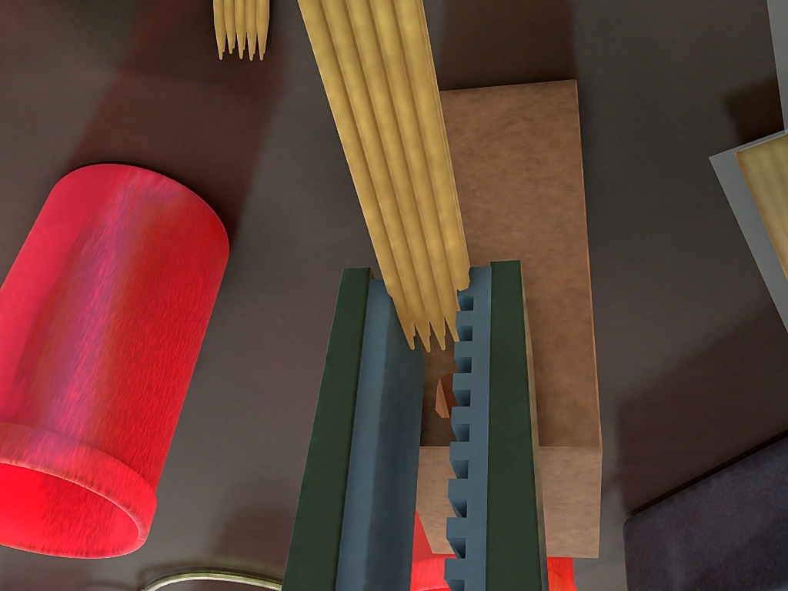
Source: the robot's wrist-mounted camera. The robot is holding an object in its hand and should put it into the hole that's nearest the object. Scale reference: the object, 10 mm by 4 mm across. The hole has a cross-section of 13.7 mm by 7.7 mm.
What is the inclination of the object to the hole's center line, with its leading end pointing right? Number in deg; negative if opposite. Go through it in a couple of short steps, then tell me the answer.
Leading end at x=444, y=344
30 mm back along its center line: x=404, y=177
If it were straight, that would be at x=407, y=176
The difference has a component of 2.7 px left
At about 9.6 px/mm, that's 2.7 / 9.6 = 0.3 mm
Its rear end leans asin(0.3 / 30) = 1° that way, so its leading end points right
Answer: 1

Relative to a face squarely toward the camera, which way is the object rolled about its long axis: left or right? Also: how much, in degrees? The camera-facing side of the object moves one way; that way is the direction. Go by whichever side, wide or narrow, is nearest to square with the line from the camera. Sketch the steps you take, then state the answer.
Across its leading end, its midline runs from x=412, y=346 to x=477, y=343
Square to the camera, that would run from x=412, y=352 to x=476, y=337
So it's rolled about 14° left
Answer: Left, 14°

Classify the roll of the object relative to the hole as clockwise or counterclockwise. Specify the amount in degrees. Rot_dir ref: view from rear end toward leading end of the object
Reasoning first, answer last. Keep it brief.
Across its leading end, its midline runs from x=412, y=346 to x=477, y=343
Matched to the hole, that would run from x=412, y=345 to x=477, y=343
So it's rolled about 1° counterclockwise
Answer: Counterclockwise, 1°
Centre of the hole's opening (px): x=483, y=394
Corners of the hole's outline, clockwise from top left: x=438, y=373, x=530, y=372, x=530, y=417, x=434, y=418
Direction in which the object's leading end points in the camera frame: [0.19, 0.63, 0.76]
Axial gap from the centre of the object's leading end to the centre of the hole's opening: 13.9 mm
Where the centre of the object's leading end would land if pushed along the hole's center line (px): x=457, y=400
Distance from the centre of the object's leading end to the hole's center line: 3.8 mm
